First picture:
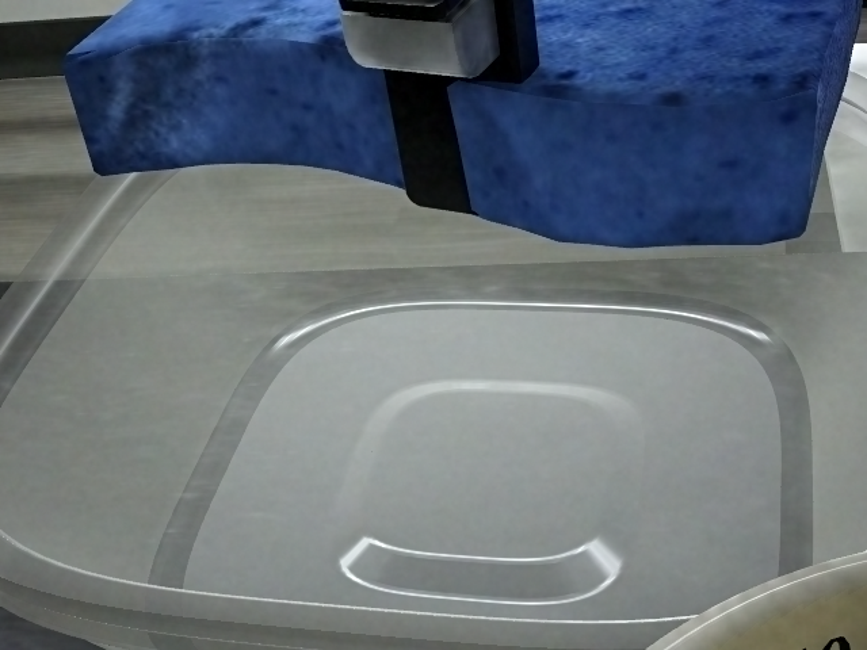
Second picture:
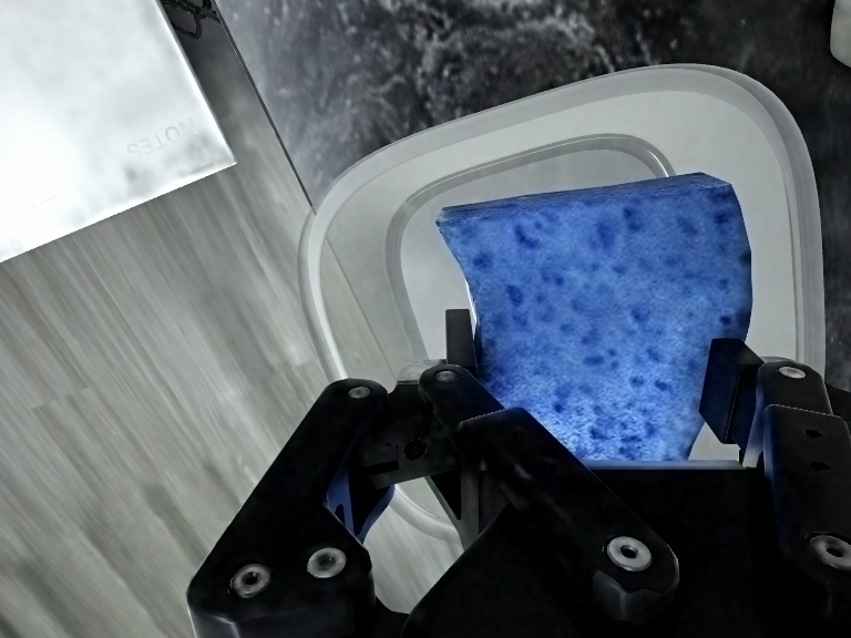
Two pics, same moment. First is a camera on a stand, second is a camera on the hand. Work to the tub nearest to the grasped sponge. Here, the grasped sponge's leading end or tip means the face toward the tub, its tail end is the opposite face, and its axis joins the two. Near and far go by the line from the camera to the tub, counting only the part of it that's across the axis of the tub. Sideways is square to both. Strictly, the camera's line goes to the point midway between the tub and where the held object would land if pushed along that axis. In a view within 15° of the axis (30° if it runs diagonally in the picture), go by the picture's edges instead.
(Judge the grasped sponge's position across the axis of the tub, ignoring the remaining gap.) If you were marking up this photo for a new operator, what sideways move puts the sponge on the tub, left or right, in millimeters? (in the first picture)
Left, 8 mm
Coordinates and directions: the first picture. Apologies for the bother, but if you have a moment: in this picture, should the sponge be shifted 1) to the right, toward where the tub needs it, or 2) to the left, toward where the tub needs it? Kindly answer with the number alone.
2
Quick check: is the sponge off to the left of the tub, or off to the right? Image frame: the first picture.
It's off to the right.
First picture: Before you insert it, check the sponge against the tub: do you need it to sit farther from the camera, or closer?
Farther
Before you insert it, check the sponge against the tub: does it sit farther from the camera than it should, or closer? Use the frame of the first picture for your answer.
Closer
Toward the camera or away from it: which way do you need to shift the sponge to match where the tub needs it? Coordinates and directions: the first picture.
Away
